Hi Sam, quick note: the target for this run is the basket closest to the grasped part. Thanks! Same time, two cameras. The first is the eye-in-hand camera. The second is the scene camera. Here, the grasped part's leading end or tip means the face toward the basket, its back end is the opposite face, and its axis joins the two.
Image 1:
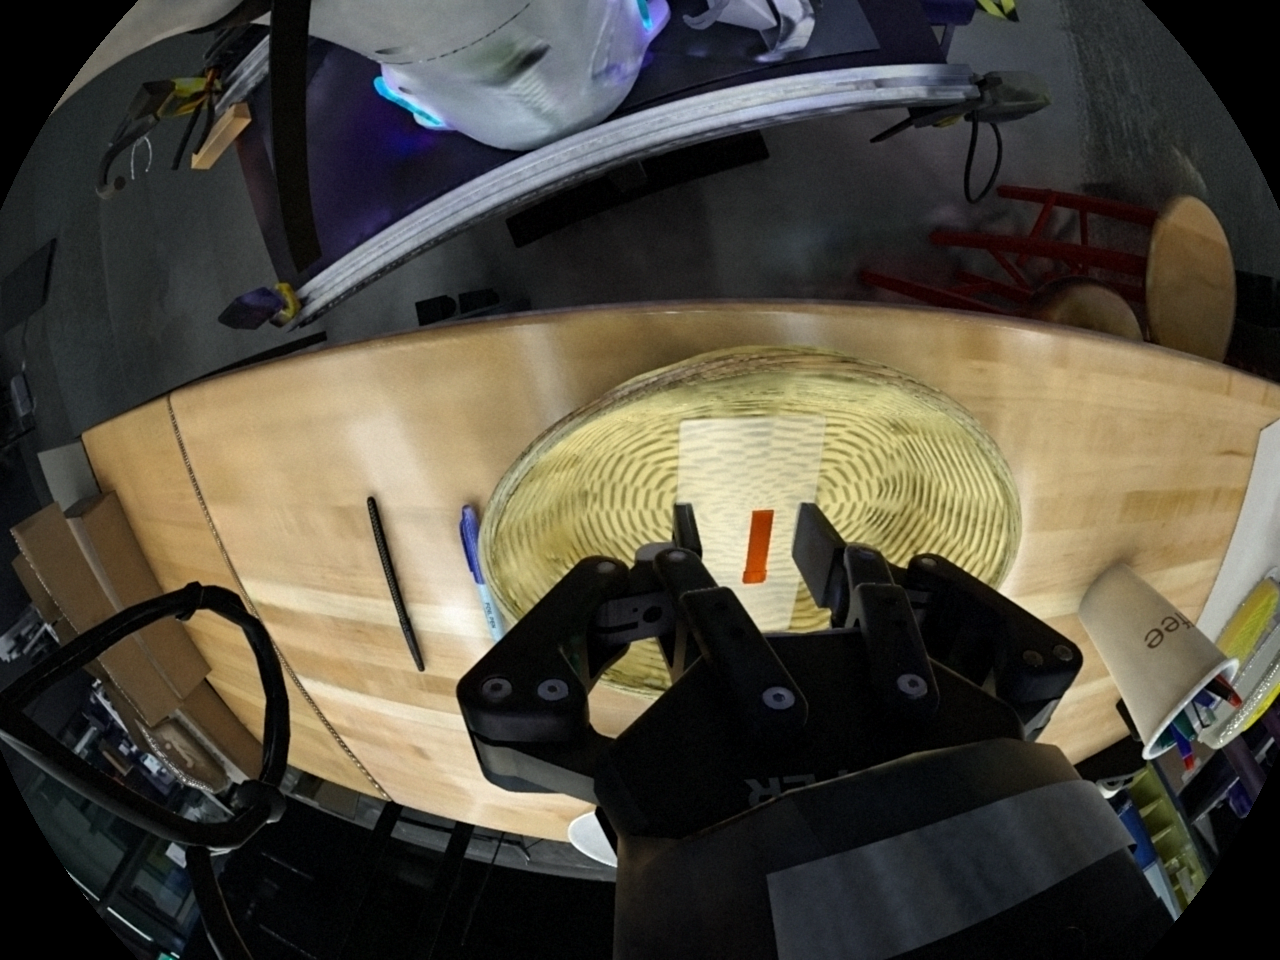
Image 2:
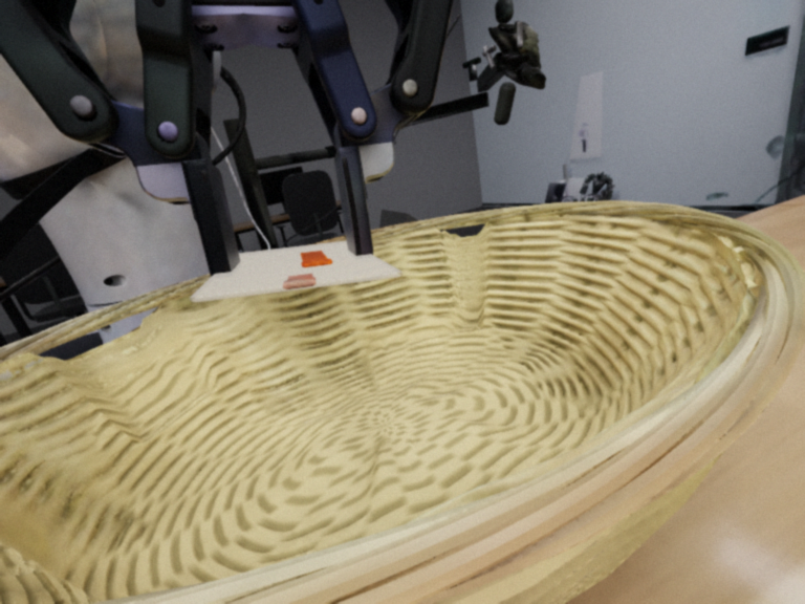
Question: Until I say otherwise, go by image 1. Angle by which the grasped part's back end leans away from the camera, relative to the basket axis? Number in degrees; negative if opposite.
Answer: -0.7
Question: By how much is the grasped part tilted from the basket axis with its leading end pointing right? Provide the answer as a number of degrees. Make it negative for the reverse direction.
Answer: -7.8
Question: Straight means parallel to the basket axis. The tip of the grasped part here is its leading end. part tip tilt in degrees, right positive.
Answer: -7.8
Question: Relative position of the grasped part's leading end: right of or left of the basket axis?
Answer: left
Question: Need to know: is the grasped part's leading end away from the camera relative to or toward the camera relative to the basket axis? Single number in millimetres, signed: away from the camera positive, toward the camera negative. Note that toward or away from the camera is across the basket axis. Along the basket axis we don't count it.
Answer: -27.8
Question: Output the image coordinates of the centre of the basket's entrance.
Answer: [769, 580]
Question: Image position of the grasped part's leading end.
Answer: [743, 535]
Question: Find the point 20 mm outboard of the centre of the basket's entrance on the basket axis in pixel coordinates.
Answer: [775, 613]
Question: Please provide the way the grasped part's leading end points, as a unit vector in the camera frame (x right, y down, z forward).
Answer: [-0.02, -0.40, 0.92]
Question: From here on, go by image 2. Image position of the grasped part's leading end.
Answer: [296, 263]
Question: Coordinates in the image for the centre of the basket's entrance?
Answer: [353, 288]
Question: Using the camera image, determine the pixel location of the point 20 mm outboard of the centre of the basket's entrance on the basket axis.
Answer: [336, 222]
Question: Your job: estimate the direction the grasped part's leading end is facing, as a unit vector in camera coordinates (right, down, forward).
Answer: [0.08, 0.96, 0.27]
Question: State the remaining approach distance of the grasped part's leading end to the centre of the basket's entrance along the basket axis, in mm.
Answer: 6.6 mm
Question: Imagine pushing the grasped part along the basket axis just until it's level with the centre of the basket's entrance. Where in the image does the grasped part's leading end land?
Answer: [302, 281]
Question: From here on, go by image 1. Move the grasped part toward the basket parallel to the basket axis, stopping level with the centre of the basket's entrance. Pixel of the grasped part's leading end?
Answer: [741, 526]
